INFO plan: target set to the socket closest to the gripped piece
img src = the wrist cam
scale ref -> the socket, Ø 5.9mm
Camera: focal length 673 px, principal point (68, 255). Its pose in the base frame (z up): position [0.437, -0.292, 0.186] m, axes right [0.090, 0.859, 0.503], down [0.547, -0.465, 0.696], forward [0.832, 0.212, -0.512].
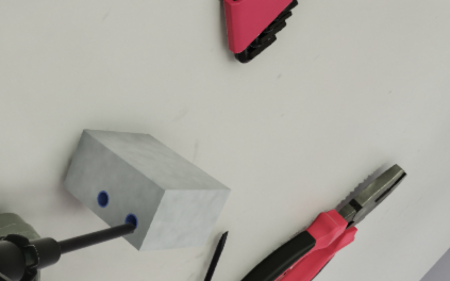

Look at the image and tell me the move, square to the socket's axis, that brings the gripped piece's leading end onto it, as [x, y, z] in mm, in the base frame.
[2.1, -1.5, -5.4]

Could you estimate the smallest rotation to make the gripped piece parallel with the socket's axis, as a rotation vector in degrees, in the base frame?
[14, -10, 10]

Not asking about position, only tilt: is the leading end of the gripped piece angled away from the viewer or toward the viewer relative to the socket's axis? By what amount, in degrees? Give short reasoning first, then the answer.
Leading end at (134, 227)
50 mm back along its center line: (74, 243)
If it were straight, that would be at (36, 232)
The difference has a component of 30.8 px toward the viewer
At about 1.86 px/mm, that's 30.8 / 1.86 = 16.6 mm
Its back end leans asin(16.6 / 50) = 19° that way, so its leading end points away from the viewer
So: Away, 19°

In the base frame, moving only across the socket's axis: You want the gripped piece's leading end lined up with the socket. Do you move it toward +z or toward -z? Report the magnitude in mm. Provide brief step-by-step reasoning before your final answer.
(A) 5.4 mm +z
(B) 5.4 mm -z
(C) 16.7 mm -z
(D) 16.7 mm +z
Move toward the bottom of the picture ≈ -2.0 mm, along [0.58, -0.41, 0.70]
Move away from the viewer ≈ 5.6 mm, along [0.57, -0.40, -0.72]
z: -2.0 × 0.7 + 5.6 × -0.72 = -5.4 mm
So: B

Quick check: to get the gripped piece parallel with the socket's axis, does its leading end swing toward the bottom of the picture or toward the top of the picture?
Down

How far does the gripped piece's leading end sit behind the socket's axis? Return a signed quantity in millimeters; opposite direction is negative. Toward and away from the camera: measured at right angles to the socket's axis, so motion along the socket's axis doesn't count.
-5.6

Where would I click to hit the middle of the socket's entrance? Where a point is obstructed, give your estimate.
(131, 222)

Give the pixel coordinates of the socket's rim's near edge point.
(136, 222)

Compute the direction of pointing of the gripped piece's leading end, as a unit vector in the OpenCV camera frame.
[0.49, -0.15, 0.86]

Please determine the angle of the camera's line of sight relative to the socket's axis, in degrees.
44°

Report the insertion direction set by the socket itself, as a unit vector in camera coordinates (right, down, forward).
[0.75, -0.06, 0.65]

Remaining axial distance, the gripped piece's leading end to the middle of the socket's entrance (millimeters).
4.2 mm

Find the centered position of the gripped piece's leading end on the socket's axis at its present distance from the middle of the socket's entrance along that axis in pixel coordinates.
(124, 222)

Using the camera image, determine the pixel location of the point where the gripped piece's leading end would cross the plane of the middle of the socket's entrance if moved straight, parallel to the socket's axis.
(141, 226)
